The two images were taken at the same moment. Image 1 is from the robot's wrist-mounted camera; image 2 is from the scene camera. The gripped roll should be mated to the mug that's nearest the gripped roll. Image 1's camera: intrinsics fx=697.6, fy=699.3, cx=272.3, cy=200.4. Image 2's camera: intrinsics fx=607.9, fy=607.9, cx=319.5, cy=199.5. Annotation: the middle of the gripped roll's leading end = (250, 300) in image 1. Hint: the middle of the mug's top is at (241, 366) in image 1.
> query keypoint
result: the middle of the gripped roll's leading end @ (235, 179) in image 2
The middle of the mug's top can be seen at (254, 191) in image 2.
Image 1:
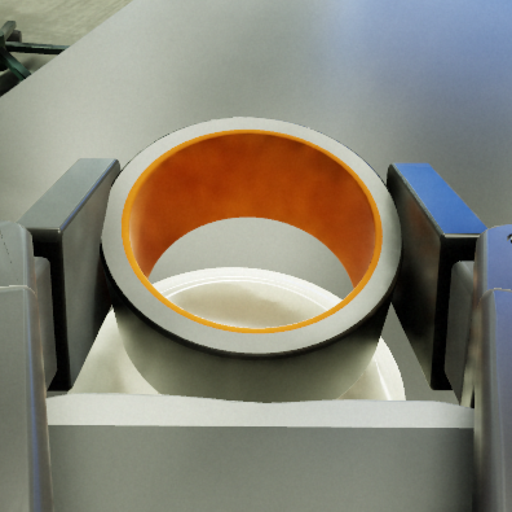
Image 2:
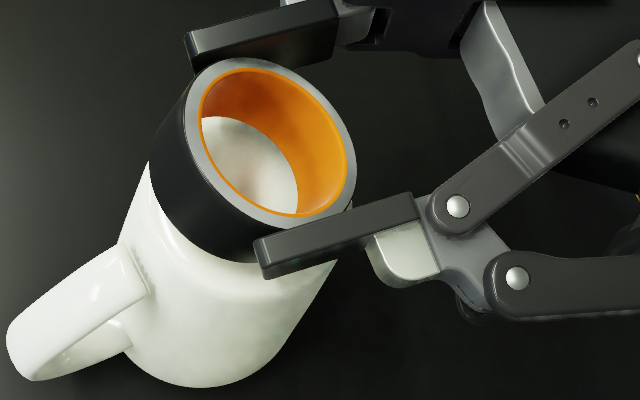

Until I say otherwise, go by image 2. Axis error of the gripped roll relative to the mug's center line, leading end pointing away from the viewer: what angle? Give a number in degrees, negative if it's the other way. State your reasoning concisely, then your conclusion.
Leading end at (235, 179)
20 mm back along its center line: (271, 142)
If it were straight, that would be at (250, 144)
The difference has a component of 12.2 px away from the viewer
At about 3.65 px/mm, that's 12.2 / 3.65 = 3.3 mm
Its upper end leans asin(3.3 / 20) = 9° that way, so its leading end points toward the viewer
So: -9
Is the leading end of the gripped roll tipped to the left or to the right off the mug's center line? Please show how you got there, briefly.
Leading end at (235, 179)
20 mm back along its center line: (271, 142)
If it were straight, that would be at (250, 144)
The difference has a component of 17.8 px to the right
At about 4.29 px/mm, that's 17.8 / 4.29 = 4.1 mm
Its upper end leans asin(4.1 / 20) = 12° that way, so its leading end points to the left
So: Left
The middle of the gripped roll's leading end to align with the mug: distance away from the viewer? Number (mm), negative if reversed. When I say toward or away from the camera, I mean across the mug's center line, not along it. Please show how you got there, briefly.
Image 2: leading end at (235, 179), mug at (254, 191)
Image 1: leading end at (250, 300), mug at (241, 366)
Let g be the gap along the axis, d the offset away from image 2's camera, and s the offset to the right in image 2
s ≈ -6.0 mm
In image 2 it looks 0.4 mm out along the axis: 0.45 g + 0.89 d + 0.04 s = 0.4
In image 1 it looks 11.5 mm out along the axis: 0.68 g - 0.46 d - 0.58 s = 11.5
Solving: g = 9.2 mm, d = -3.9 mm
So: 3.9
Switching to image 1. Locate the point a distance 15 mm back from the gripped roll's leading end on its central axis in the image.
(255, 250)
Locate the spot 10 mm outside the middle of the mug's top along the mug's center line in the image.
(244, 325)
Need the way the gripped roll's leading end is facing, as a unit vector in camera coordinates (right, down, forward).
[-0.08, 0.65, 0.76]
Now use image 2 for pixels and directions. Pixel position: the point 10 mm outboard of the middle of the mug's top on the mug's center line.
(262, 176)
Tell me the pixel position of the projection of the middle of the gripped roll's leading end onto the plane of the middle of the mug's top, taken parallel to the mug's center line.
(229, 193)
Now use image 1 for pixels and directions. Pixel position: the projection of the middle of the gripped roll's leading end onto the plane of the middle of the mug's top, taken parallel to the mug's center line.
(247, 337)
